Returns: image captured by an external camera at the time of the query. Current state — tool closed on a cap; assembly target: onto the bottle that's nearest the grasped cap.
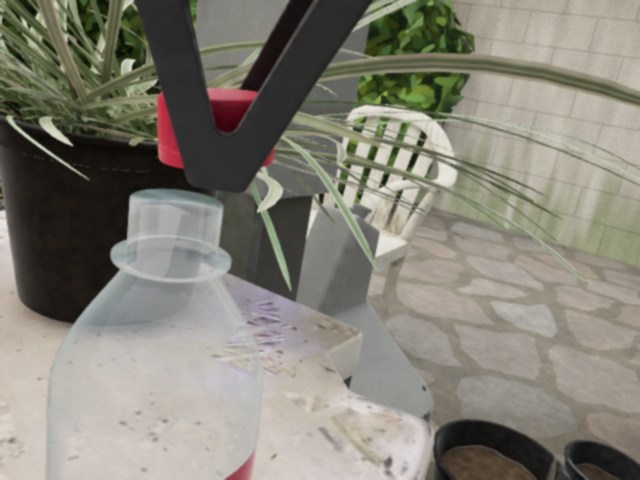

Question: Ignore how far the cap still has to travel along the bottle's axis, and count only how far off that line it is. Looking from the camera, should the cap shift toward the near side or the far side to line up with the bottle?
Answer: Near side
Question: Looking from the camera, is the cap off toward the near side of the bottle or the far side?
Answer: Far side
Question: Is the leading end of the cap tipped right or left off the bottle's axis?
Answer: Right
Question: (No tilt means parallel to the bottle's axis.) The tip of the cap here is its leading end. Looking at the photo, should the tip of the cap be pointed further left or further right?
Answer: It should be pointed further left.
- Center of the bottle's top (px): (177,201)
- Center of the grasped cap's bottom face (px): (217,158)
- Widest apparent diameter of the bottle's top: 94 px
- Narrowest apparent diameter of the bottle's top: 25 px
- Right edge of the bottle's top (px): (224,206)
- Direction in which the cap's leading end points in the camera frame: [-0.05, 0.94, 0.34]
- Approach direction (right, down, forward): [-0.16, 0.94, 0.30]
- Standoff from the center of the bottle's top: 11.8 mm
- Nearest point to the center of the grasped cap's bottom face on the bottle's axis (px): (181,158)
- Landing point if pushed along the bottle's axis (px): (212,198)
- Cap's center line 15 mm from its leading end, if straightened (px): (223,104)
